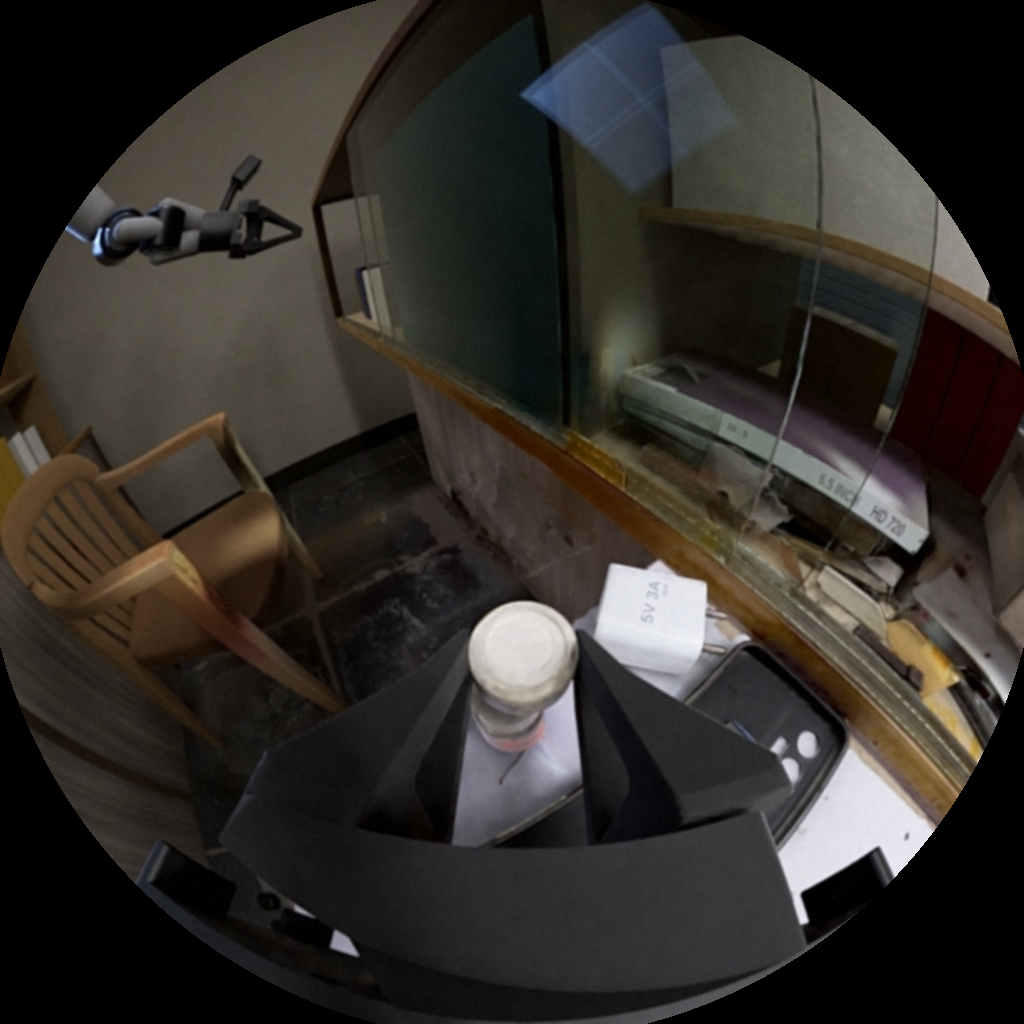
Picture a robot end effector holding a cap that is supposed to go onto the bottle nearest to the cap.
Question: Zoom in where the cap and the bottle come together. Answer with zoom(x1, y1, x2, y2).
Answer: zoom(430, 560, 640, 770)
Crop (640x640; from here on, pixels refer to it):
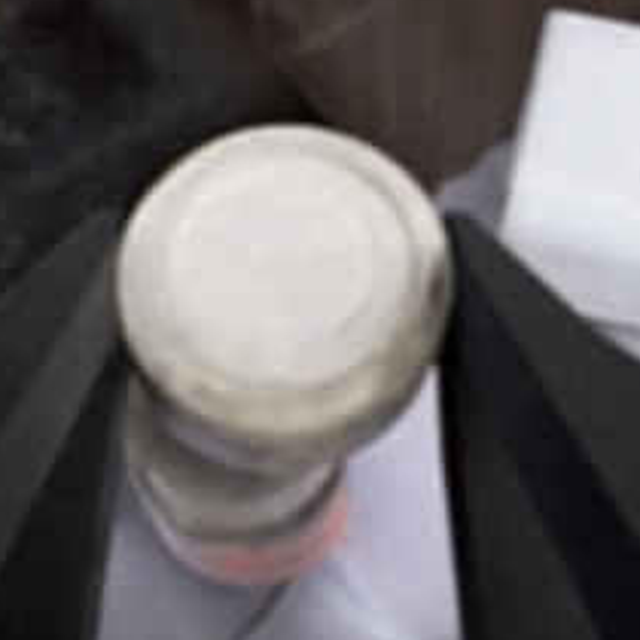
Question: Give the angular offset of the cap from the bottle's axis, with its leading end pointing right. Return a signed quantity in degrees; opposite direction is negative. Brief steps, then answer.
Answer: Leading end at [283, 322]
10 mm back along its center line: [283, 281]
If it were straight, that would be at [277, 280]
The difference has a component of 5.6 px right
At about 10.74 px/mm, that's 5.6 / 10.74 = 0.5 mm
Its upper end leans asin(0.5 / 10) = 3° that way, so its leading end points left
So: -3
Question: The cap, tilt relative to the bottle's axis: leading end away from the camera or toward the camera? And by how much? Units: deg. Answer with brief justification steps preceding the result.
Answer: If it were straight, the cap would be seen about 24° from end-on
It's seen about 23° from end-on
Its upper end leans 24 - 23 = 1° toward the camera, so its leading end points away from the camera
So: Away, 1 degree
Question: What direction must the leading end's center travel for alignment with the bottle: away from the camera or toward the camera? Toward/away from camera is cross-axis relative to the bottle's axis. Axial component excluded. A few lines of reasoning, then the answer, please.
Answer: Leading end at [283, 322], bottle at [233, 401]
Gap along the axis ≈ 16.5 mm
Pushed straight on, it lands at [291, 378]
Its miss has a component of 10.4 px away from the camera
Scale that way ≈ 8.01 px/mm
Offset = 10.4 / 8.01 = 1.3 mm
So: Toward
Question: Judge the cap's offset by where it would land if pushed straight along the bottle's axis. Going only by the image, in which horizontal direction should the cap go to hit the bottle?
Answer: Leftward
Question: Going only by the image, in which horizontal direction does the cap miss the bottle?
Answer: Rightward
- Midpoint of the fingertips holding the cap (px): [284, 258]
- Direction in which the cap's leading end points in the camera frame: [0.03, 0.73, 0.68]
